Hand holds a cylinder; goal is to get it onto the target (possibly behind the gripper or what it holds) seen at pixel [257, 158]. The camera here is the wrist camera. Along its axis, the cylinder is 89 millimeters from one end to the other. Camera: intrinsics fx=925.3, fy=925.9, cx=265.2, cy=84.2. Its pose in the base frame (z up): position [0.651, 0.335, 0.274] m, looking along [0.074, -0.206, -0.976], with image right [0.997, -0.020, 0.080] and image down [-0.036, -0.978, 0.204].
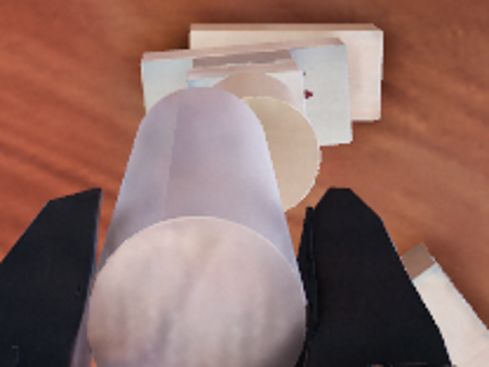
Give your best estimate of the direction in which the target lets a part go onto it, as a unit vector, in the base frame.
[0.00, 0.00, -1.00]

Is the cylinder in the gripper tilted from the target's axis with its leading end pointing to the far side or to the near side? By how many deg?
Far side, 1°

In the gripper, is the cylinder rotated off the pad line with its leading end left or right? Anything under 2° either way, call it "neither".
neither

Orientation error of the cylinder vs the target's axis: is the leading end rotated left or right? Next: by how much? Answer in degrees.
Right, 1°

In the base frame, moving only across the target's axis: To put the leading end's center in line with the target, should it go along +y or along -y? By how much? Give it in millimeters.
-y, 4 mm

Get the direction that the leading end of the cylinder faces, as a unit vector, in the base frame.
[0.02, -0.01, -1.00]

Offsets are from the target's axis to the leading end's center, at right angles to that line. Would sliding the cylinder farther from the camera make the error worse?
No

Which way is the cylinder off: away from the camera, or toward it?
toward

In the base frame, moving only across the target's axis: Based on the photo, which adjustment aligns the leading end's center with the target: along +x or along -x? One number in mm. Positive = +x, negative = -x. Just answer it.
+13
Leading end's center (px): (200, 150)
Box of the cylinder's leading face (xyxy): [134, 85, 266, 212]
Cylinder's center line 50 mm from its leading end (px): (199, 224)
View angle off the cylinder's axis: 15°
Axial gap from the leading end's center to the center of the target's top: 4 mm
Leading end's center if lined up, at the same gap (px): (258, 162)
